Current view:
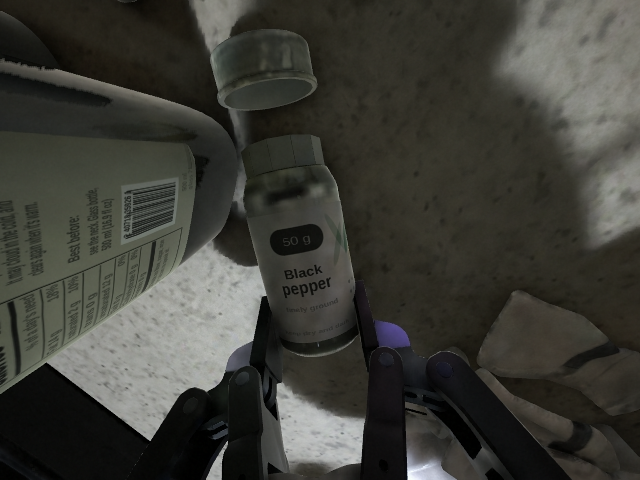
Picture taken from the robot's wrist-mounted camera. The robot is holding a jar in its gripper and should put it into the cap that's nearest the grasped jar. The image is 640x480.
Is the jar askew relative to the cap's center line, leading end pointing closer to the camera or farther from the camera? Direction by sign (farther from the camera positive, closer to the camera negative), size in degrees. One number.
7
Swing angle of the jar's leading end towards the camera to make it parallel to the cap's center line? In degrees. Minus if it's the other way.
7
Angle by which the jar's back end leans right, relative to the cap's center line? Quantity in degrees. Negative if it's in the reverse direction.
-1
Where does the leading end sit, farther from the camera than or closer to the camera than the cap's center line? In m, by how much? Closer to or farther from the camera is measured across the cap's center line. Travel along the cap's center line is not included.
farther, 0.002 m
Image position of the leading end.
(281, 147)
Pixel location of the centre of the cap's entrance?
(269, 95)
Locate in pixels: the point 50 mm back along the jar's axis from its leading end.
(302, 250)
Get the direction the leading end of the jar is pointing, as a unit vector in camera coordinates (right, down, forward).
[-0.19, -0.97, -0.15]
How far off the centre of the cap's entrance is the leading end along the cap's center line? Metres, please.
0.021 m
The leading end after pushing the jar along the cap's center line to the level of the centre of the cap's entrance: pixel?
(269, 96)
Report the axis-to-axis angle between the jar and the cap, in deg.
7°
